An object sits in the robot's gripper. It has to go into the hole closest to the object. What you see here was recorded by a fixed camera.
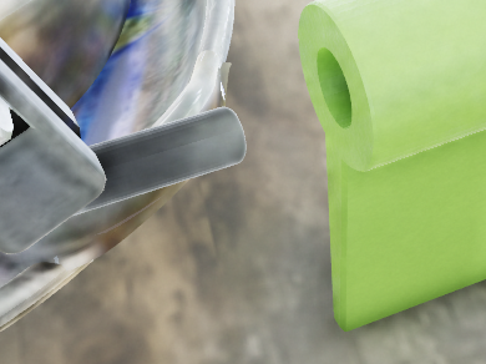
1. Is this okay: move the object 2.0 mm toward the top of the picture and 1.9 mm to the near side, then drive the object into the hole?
Yes. It's already straight, so go ahead.
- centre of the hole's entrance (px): x=334, y=88
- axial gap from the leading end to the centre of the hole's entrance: 18.6 mm
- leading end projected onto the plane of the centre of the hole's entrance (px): x=334, y=100
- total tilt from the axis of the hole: 2°
